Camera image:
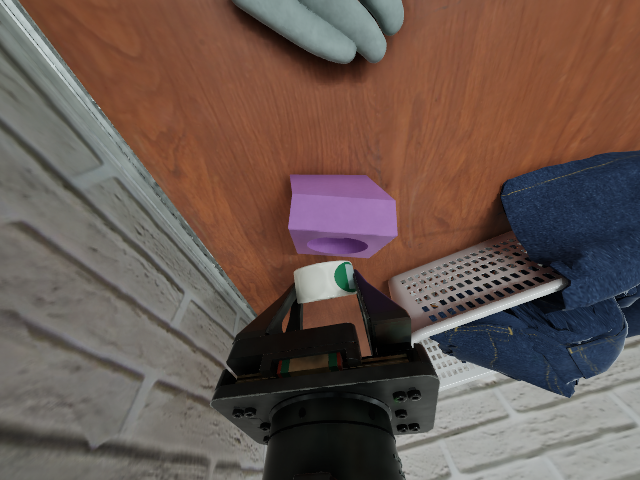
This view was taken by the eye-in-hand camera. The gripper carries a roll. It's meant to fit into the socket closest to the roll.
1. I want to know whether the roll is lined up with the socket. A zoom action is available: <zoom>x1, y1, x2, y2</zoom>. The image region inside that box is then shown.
<zoom>240, 200, 390, 350</zoom>
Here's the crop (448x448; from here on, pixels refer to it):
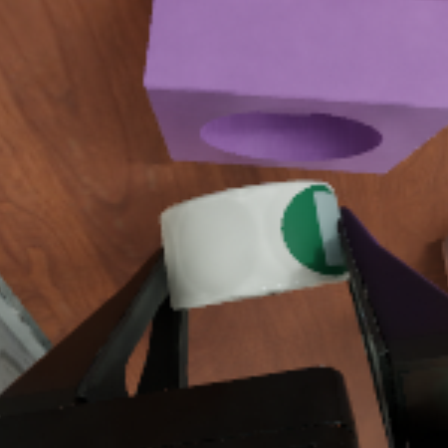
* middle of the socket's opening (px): (289, 139)
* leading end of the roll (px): (246, 201)
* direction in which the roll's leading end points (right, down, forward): [-0.16, -0.94, 0.29]
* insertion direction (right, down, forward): [0.06, -0.95, 0.30]
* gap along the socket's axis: 18.5 mm
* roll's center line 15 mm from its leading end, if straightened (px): (243, 250)
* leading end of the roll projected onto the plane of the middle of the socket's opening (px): (249, 143)
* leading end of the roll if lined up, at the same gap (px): (287, 199)
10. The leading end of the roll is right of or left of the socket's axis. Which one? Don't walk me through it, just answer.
left
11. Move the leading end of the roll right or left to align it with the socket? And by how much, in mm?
12.3 mm right
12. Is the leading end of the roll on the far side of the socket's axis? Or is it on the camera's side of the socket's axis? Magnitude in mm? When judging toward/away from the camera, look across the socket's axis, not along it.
Unclear from this view: probably between 4.0 mm to the camera's side and 11.0 mm to the far side. A closer look or another angle would help.
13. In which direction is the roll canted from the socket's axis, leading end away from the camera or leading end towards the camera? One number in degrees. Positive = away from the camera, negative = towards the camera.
-1
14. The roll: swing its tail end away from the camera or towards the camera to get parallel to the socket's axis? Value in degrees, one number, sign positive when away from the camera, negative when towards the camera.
-1
